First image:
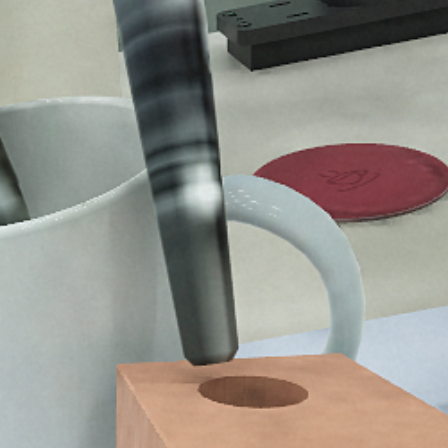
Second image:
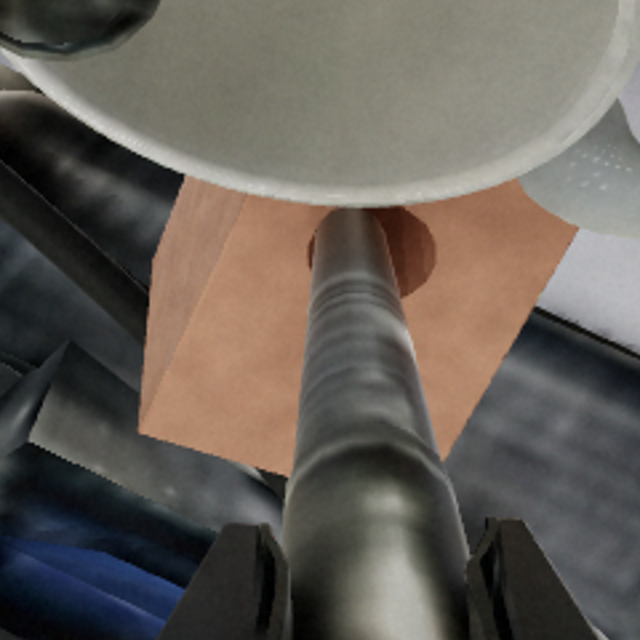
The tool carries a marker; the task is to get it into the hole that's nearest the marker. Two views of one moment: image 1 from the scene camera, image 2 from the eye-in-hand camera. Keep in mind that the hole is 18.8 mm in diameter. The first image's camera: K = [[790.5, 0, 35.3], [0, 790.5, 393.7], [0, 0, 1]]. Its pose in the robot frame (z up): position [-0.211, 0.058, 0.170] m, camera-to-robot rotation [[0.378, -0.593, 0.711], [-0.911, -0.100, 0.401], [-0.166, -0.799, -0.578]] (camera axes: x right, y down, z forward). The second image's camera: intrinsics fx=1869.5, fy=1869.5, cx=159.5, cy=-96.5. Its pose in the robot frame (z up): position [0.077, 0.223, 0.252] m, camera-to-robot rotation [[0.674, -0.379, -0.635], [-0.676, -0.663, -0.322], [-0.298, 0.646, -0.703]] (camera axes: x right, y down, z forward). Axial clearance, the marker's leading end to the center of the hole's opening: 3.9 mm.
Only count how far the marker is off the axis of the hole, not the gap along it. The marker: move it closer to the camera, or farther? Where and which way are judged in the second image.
Farther
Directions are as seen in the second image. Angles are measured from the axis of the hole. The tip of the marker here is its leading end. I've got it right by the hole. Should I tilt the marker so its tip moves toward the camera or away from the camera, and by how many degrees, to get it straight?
Tip toward the camera, 16.6°
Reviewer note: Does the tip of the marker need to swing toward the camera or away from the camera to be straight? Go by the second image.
The tip needs to swing 16.6° toward the camera.
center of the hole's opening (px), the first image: [252, 390]
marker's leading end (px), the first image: [212, 363]
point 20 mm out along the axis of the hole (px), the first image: [258, 278]
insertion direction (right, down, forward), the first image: [0.03, 0.95, 0.31]
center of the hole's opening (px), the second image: [371, 254]
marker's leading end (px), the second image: [349, 233]
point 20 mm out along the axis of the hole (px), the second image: [378, 347]
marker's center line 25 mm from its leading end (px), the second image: [354, 306]
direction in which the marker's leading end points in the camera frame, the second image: [0.07, -0.21, 0.97]
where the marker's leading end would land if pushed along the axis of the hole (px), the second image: [348, 216]
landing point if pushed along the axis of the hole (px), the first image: [212, 383]
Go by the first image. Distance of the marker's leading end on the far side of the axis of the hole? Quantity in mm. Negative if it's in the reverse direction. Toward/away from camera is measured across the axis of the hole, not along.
3.2
